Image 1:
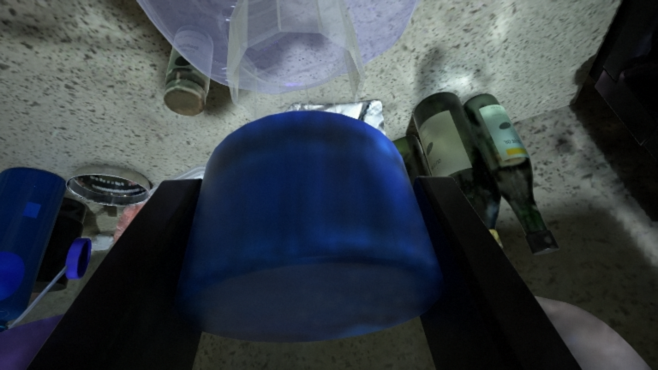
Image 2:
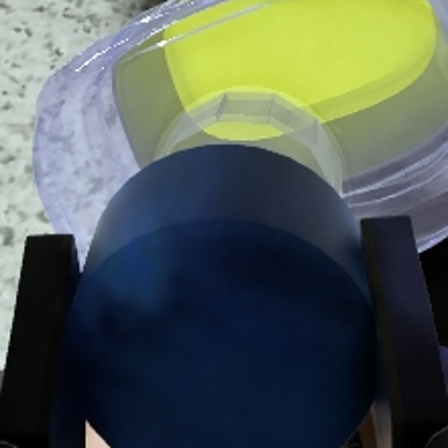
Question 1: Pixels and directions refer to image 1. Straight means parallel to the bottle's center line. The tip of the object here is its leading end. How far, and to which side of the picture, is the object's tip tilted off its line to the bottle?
2° to the right
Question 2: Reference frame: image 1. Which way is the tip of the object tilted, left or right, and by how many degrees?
Right, 2 degrees
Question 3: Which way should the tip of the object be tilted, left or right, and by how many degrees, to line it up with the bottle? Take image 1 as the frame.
Left, 2 degrees
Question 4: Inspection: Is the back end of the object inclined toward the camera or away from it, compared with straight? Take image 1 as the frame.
The back end is inclined 10° toward the camera.
